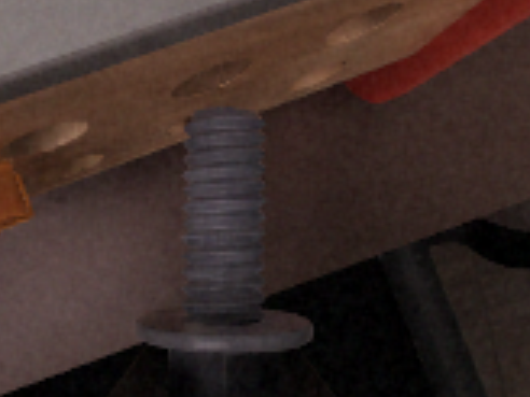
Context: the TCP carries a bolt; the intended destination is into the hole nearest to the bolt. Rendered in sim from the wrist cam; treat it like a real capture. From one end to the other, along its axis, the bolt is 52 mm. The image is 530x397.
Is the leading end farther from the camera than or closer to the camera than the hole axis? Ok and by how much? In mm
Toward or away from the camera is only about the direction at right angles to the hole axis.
Hard to tell from this view: probably between 9.0 mm closer and 2.0 mm farther. A closer look or another angle would help.
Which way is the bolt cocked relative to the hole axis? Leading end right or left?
right
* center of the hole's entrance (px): (211, 79)
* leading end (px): (227, 114)
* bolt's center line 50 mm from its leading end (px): (224, 383)
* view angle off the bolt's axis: 78°
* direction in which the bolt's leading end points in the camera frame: [0.02, -0.99, 0.13]
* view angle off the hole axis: 75°
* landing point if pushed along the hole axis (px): (211, 74)
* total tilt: 23°
